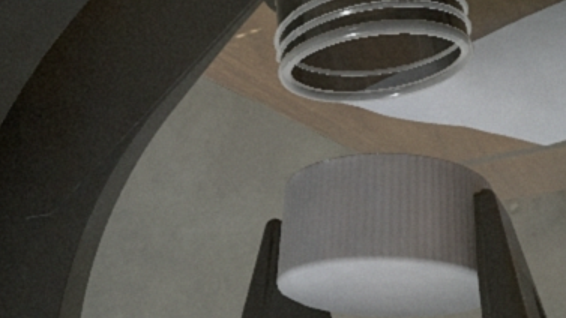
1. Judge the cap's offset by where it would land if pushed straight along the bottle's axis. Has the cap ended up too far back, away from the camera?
Yes

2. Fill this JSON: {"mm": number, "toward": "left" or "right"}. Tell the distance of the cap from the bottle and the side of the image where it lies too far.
{"mm": 1.5, "toward": "left"}

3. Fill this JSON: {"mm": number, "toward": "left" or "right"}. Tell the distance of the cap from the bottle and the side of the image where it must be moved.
{"mm": 1.5, "toward": "right"}

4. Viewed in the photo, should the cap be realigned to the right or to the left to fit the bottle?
Right

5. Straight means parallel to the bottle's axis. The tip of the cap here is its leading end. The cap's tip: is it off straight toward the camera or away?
Away, by 12°.

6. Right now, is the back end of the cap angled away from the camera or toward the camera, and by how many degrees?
Toward the camera, 12 degrees

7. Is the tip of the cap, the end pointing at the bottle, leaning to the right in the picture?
Yes

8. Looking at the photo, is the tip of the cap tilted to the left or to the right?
To the right.

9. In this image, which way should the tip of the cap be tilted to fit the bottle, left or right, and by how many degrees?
Left, 7 degrees
